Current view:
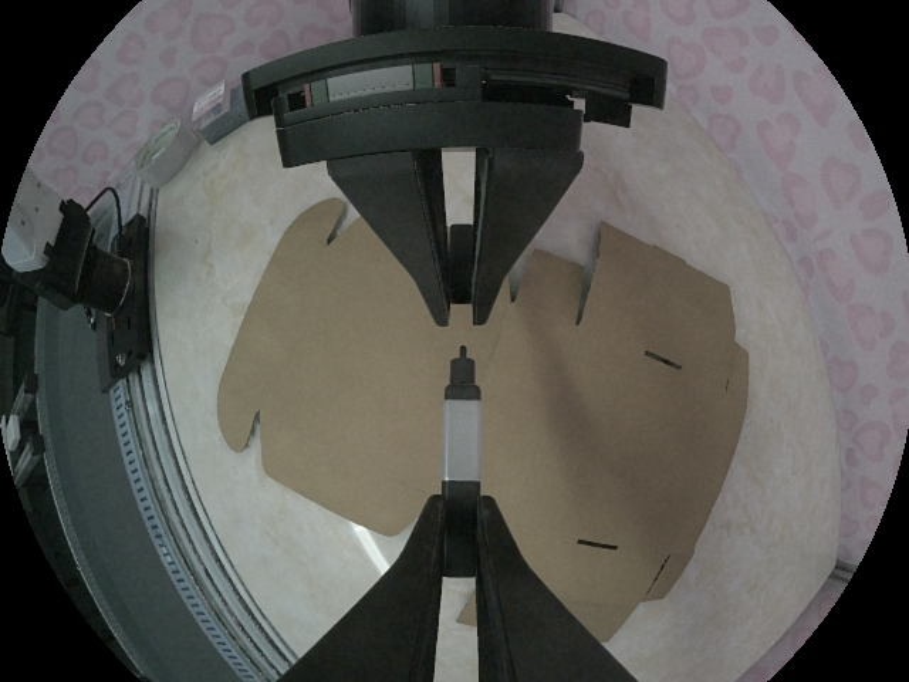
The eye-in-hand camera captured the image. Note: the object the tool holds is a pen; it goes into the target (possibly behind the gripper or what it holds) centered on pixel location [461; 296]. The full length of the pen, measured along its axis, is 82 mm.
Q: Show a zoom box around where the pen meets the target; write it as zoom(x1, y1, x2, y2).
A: zoom(330, 200, 560, 430)
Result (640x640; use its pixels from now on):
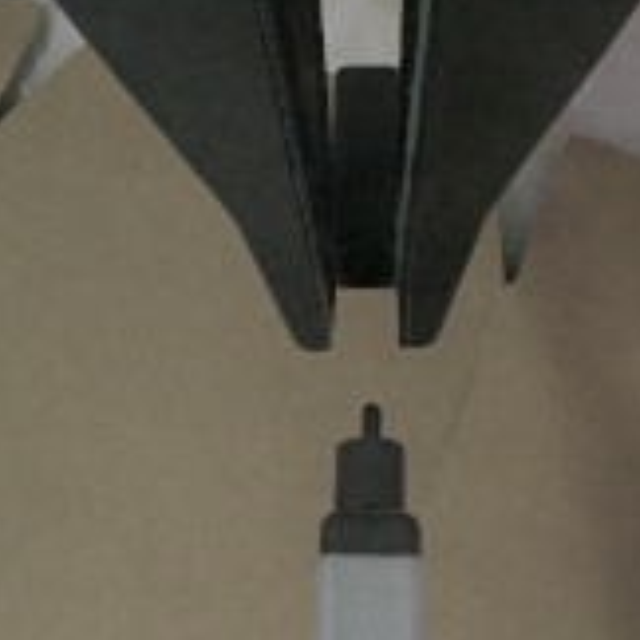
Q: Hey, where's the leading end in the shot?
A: (371, 403)
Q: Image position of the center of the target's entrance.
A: (367, 266)
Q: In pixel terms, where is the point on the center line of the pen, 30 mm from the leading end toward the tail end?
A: (368, 622)
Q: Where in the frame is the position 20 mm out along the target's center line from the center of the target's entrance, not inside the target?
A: (366, 378)
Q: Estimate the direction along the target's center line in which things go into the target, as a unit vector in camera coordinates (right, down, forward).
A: [0.02, -0.89, 0.45]
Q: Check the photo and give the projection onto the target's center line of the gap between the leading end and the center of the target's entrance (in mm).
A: 28 mm
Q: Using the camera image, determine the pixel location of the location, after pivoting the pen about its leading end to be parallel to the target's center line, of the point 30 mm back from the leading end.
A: (369, 621)
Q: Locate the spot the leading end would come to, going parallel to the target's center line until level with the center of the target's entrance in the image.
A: (372, 240)
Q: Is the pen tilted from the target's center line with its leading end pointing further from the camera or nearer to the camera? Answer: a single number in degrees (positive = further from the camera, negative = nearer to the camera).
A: -1
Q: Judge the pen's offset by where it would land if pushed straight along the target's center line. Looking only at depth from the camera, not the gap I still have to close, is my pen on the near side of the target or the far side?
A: It's on the near side.
